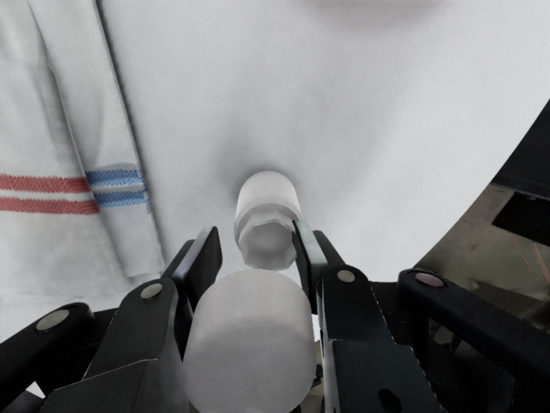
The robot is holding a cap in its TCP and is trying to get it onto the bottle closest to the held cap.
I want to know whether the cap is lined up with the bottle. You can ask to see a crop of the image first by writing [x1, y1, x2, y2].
[80, 103, 390, 413]
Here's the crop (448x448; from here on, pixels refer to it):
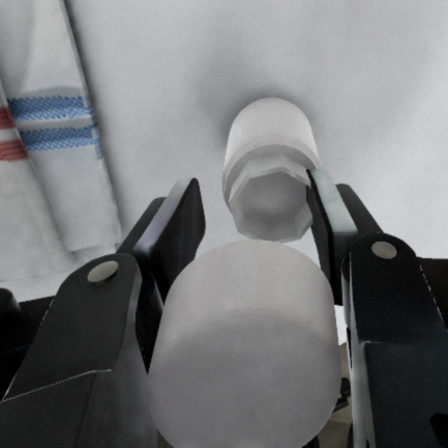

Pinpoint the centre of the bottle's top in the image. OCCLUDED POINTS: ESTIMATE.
(274, 208)

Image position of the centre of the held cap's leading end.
(250, 318)

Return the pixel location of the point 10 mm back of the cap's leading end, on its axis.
(248, 371)

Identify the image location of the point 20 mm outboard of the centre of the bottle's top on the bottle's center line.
(278, 253)

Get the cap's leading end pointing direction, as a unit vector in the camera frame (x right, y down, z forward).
[-0.07, -0.25, 0.97]

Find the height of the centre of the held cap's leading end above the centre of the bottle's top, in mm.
34

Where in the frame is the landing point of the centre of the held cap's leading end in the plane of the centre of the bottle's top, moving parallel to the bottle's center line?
(254, 217)

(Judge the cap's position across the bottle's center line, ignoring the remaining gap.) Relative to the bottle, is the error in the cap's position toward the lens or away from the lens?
Away from the lens

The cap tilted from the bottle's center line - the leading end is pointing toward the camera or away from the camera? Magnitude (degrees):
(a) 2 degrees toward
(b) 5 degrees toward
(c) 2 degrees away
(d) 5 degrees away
d

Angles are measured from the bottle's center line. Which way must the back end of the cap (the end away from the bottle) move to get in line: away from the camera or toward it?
Away from the camera

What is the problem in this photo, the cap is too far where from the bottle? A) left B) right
A

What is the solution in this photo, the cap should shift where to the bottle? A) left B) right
B
